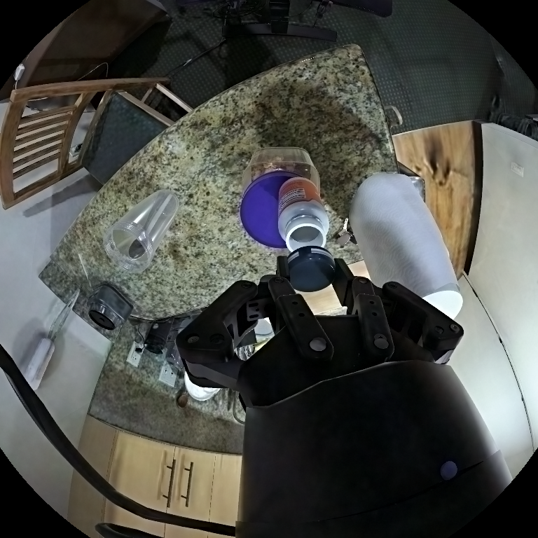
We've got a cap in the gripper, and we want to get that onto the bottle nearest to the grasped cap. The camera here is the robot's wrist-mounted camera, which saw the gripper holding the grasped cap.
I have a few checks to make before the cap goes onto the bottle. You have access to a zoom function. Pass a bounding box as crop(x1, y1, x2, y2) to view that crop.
crop(260, 200, 360, 300)
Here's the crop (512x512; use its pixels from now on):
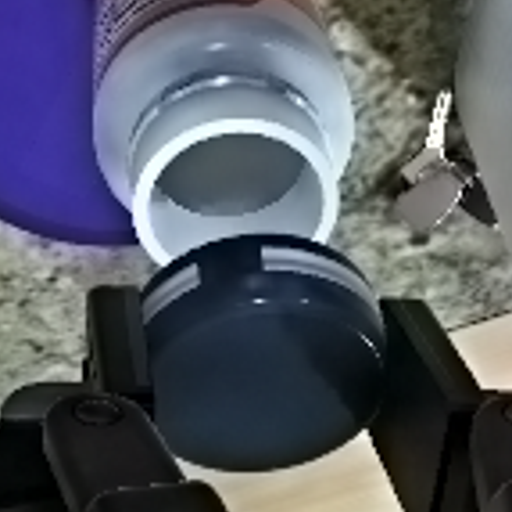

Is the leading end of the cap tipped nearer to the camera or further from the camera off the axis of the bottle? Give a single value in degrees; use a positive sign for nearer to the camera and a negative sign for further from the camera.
4.6

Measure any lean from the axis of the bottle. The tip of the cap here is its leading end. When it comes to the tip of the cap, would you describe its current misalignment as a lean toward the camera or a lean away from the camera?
Toward

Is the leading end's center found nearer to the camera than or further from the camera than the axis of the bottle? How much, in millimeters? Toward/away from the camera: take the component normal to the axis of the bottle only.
0.0 mm

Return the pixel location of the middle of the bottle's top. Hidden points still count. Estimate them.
[236, 208]

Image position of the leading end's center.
[253, 327]

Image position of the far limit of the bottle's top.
[248, 288]

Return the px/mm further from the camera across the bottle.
4.7

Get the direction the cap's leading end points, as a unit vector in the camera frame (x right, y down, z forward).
[0.02, -0.73, 0.68]

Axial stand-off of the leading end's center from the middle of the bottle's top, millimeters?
31.3 mm

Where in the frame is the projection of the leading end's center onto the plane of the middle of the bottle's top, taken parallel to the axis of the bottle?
[236, 208]

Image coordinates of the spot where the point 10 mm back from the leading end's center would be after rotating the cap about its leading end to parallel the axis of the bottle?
[259, 372]

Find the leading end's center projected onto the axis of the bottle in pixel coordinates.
[253, 327]

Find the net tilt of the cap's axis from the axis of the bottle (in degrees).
4.6°
